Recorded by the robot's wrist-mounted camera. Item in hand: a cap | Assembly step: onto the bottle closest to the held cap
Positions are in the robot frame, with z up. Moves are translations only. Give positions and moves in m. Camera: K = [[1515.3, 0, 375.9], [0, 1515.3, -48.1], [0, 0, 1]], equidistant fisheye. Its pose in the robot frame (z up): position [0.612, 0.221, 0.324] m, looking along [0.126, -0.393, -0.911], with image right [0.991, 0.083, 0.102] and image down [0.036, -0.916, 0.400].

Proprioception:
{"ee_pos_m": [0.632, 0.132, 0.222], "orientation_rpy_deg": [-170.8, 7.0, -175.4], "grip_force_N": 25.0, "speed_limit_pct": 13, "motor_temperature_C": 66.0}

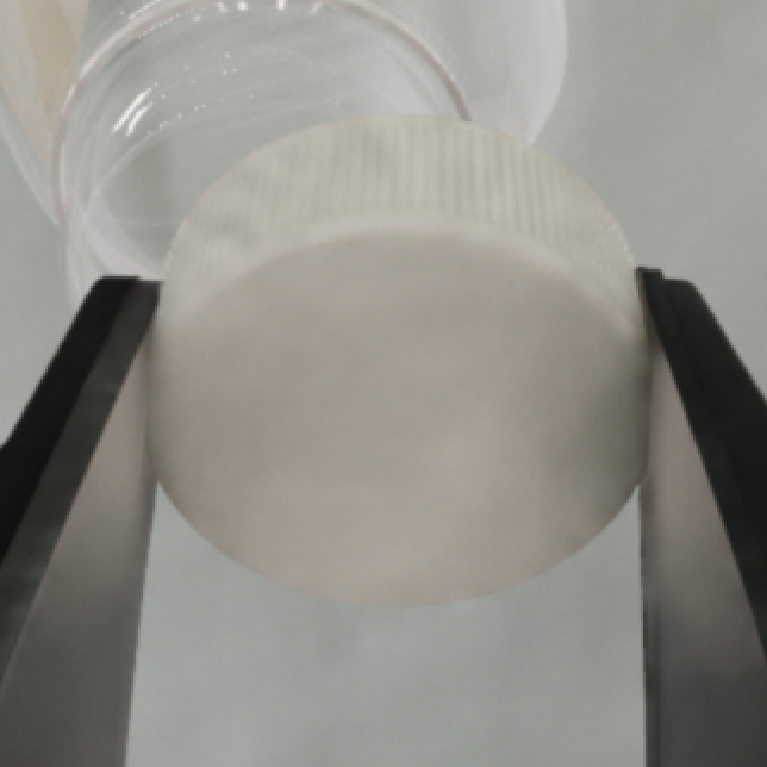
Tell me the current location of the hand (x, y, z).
[0.632, 0.132, 0.222]

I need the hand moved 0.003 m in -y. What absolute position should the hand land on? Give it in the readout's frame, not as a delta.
[0.632, 0.129, 0.222]

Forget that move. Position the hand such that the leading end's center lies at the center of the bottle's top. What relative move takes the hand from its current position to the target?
[-0.011, 0.001, -0.006]
